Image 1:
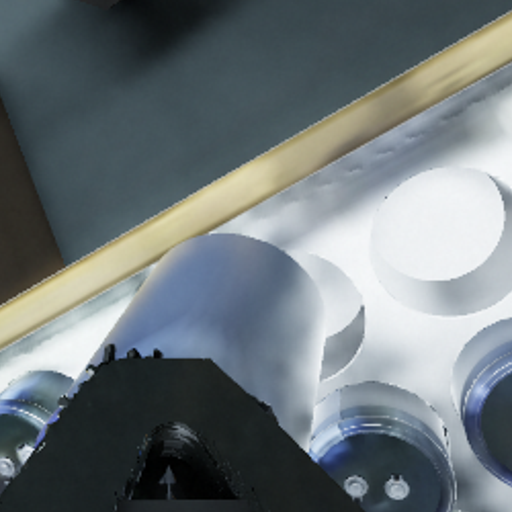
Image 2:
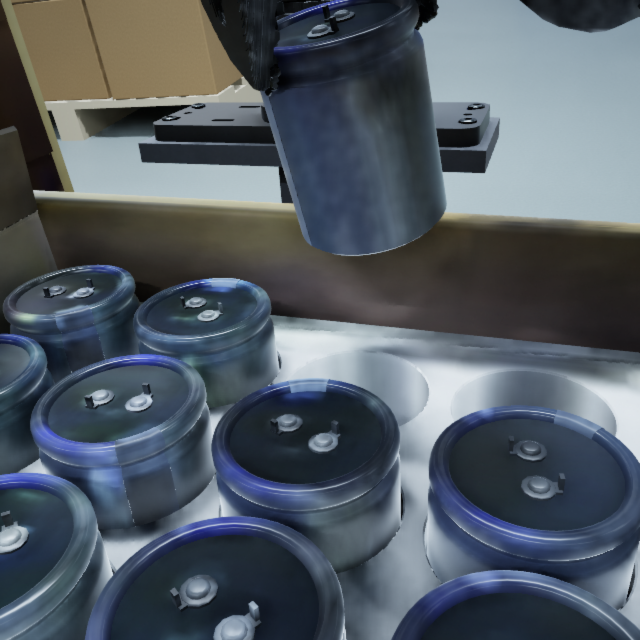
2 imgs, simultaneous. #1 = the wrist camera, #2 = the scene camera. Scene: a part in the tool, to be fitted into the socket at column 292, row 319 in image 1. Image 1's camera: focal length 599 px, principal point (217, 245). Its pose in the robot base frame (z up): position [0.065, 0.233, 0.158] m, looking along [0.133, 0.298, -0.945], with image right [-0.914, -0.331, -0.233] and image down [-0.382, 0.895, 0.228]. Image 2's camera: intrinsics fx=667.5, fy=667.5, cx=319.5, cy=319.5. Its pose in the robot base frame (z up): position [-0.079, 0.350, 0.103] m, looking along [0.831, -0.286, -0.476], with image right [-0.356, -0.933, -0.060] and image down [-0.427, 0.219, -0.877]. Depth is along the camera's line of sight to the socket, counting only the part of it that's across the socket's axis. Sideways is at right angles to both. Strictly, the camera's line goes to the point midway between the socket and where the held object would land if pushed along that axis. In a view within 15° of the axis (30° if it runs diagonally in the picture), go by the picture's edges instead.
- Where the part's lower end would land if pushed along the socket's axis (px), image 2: (376, 355)
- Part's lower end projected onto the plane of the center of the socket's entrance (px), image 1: (265, 262)
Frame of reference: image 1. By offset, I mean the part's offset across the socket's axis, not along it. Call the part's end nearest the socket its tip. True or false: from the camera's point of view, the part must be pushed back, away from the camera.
True
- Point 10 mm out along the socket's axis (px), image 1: (288, 332)
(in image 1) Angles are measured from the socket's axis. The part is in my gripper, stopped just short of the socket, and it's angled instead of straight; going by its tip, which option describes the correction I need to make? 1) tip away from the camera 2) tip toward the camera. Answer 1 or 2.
1
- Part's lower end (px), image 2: (373, 217)
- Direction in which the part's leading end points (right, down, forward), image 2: [0.24, 0.78, 0.58]
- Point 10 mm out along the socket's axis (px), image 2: (354, 357)
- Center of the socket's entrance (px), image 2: (355, 388)
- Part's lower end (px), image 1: (234, 313)
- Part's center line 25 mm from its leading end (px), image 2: (353, 127)
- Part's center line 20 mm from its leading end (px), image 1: (210, 373)
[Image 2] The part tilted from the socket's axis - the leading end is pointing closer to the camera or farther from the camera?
Farther
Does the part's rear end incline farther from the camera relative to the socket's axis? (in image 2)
No
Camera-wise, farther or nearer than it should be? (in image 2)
Farther
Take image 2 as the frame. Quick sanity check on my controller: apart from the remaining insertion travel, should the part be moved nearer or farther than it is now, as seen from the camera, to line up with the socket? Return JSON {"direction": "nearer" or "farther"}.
{"direction": "nearer"}
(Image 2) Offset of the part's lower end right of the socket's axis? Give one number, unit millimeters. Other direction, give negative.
6
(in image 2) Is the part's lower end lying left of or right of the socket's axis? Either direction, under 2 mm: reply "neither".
Right
